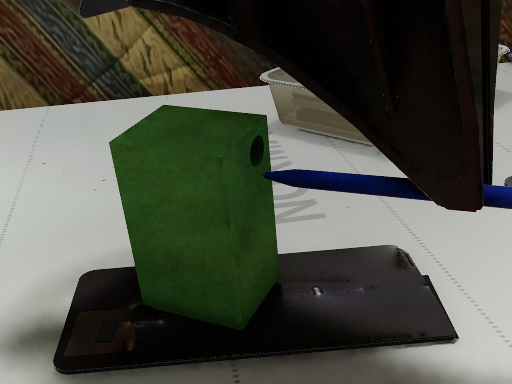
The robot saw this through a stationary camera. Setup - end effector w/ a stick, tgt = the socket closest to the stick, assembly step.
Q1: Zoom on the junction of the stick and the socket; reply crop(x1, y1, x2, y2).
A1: crop(220, 110, 370, 260)
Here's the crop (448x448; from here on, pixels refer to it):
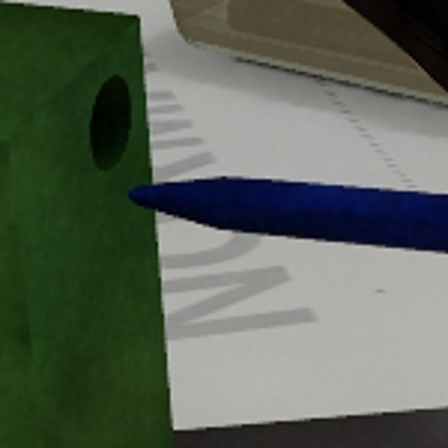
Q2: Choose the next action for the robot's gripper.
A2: Swing the stick's rear end 3 deg down in the image and 9 deg farther from the camera, pivoting on its leading end. Move the stick 8.0 mm up in the image. Then guide it straight in.
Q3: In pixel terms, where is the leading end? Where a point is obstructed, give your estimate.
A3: [130, 194]
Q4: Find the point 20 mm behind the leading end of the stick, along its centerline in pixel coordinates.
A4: [280, 208]
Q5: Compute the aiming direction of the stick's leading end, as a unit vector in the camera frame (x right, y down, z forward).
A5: [-0.83, -0.09, 0.54]
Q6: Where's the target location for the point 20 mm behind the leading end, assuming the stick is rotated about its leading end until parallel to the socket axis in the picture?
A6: [290, 217]
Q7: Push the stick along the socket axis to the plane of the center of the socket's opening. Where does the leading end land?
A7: [99, 190]
